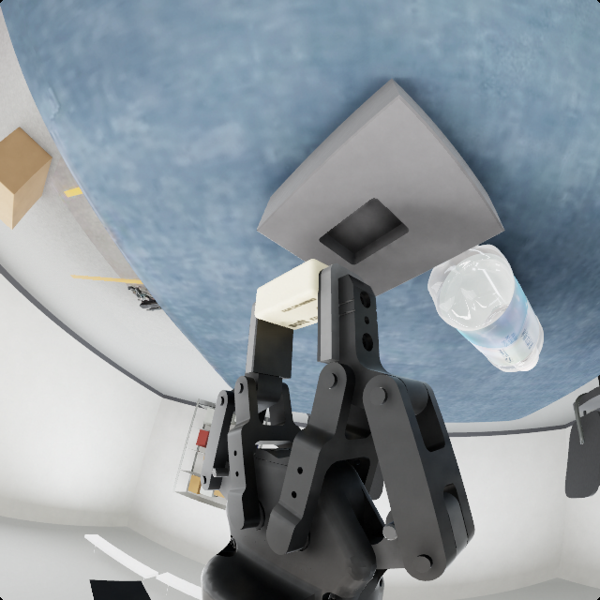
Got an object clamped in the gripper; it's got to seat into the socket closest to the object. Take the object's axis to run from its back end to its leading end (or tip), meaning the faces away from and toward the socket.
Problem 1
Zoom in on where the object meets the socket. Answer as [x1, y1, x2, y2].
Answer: [200, 100, 500, 400]
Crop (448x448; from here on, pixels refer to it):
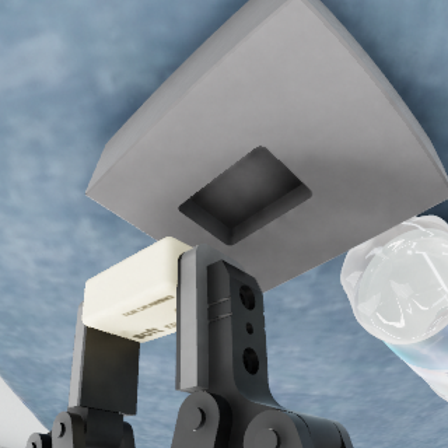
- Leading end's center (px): (154, 272)
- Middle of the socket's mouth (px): (243, 201)
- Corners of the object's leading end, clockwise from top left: (84, 279), (169, 231), (231, 265), (144, 302)
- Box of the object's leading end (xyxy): [84, 231, 231, 302]
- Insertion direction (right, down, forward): [0.17, -0.81, 0.55]
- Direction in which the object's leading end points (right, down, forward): [0.04, -0.91, 0.40]
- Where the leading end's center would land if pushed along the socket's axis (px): (170, 201)
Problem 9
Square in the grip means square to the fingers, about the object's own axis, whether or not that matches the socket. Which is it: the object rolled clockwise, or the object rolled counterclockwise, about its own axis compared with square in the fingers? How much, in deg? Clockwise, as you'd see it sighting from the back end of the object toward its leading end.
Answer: 0°
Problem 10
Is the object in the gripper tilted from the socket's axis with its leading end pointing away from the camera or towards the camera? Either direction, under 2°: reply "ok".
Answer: Towards
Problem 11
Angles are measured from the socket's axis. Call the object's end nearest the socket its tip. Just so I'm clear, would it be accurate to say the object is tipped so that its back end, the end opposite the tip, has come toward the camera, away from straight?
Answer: No
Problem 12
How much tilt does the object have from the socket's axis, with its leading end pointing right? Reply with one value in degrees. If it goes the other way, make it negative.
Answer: -8
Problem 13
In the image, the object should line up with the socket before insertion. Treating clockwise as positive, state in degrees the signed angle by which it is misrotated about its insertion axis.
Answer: +5°
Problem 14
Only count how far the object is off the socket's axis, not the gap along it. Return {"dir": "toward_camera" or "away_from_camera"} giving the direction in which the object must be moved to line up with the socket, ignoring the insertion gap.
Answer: {"dir": "toward_camera"}
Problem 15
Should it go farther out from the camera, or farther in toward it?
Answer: Farther in toward the camera, 5 mm.
